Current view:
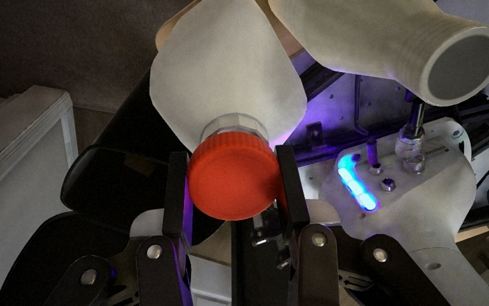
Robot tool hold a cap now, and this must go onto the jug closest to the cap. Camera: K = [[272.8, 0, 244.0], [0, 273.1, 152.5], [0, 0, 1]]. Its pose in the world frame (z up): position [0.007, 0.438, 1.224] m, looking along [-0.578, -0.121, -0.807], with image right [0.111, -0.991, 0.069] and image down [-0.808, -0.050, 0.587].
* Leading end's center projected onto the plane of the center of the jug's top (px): [232, 155]
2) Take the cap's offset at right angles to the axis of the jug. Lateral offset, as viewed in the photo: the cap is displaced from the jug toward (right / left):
Left
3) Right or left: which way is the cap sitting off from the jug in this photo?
left
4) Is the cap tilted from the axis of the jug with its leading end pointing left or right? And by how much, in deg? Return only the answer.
Left, 1°
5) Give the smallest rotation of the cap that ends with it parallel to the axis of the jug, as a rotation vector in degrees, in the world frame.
[0, -5, 0]
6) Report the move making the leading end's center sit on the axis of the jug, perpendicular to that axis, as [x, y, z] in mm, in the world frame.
[0.2, -1.6, 0.0]
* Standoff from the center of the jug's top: 10.3 mm
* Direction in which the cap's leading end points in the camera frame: [-0.08, -0.51, 0.86]
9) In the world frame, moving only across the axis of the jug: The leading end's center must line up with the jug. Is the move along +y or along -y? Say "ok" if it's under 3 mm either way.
ok
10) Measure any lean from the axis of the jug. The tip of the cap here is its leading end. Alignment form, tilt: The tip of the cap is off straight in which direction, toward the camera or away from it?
The tip is off straight by 5° away from the camera.
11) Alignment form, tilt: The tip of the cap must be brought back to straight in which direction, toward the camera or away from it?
The tip must be brought back 5° toward the camera.
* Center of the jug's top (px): [235, 155]
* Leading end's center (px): [233, 169]
